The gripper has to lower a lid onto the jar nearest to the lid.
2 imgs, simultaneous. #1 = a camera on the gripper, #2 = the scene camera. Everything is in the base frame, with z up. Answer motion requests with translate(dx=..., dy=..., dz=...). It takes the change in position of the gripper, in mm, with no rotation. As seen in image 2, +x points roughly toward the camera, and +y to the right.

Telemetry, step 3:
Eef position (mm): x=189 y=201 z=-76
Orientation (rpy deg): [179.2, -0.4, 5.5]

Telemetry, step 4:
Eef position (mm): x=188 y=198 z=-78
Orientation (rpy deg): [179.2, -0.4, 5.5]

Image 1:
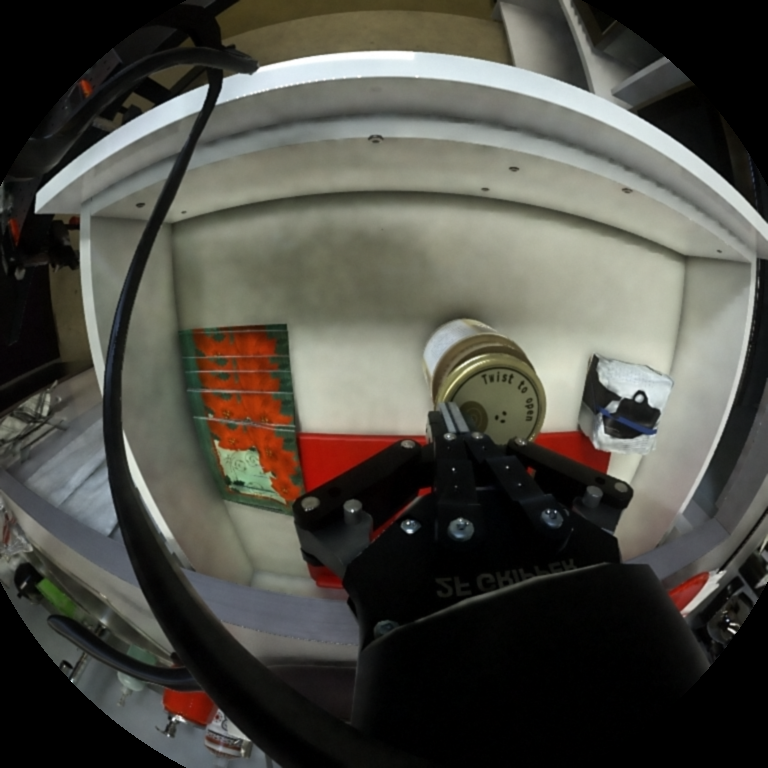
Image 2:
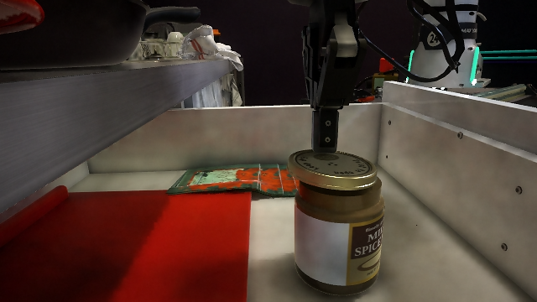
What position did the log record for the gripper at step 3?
x=189 y=201 z=-76
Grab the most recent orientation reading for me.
[179.2, -0.4, 5.5]
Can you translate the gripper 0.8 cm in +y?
translate(dx=0, dy=8, dz=0)
